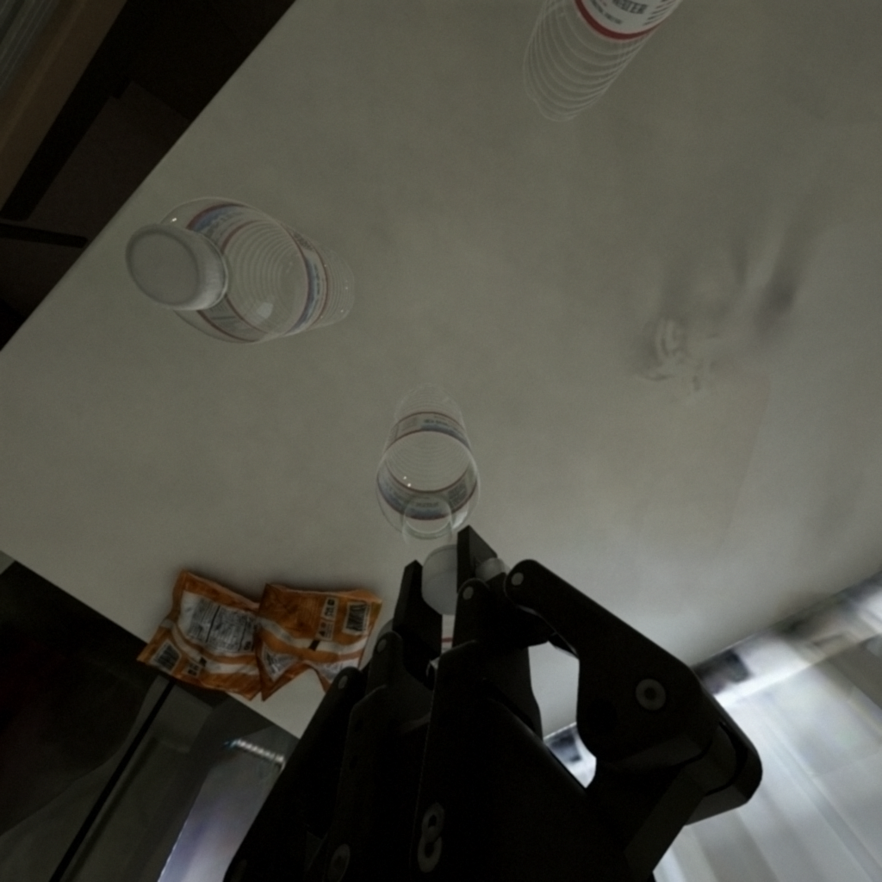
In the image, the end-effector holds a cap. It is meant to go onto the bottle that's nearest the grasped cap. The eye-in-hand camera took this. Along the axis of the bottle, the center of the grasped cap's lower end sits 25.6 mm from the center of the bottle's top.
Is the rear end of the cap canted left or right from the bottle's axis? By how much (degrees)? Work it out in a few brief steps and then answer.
Leading end at (452, 568)
10 mm back along its center line: (453, 585)
If it were straight, that would be at (454, 584)
The difference has a component of 0.9 px left
At about 2.28 px/mm, that's 0.9 / 2.28 = 0.4 mm
Its rear end leans asin(0.4 / 10) = 2° that way, so its leading end points right
Answer: 2° left
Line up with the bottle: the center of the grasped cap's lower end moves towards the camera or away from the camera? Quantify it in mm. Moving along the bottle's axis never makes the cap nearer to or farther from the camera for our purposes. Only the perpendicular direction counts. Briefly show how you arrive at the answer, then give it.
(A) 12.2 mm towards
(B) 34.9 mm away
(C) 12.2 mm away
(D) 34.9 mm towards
Leading end at (452, 568), bottle at (427, 516)
Gap along the axis ≈ 25.6 mm
Pushed straight on, it lands at (449, 535)
Its miss has a component of 19.7 px away from the camera
Scale that way ≈ 1.61 px/mm
Offset = 19.7 / 1.61 = 12.2 mm
Answer: A
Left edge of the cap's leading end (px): (422, 569)
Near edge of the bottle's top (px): (426, 491)
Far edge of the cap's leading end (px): (453, 591)
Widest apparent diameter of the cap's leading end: 60 px
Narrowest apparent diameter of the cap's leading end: 47 px
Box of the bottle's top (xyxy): [399, 491, 455, 540]
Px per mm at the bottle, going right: 1.9
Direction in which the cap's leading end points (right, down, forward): [0.01, -0.39, 0.92]
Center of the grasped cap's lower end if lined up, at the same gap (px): (427, 548)
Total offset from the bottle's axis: 16.6 mm
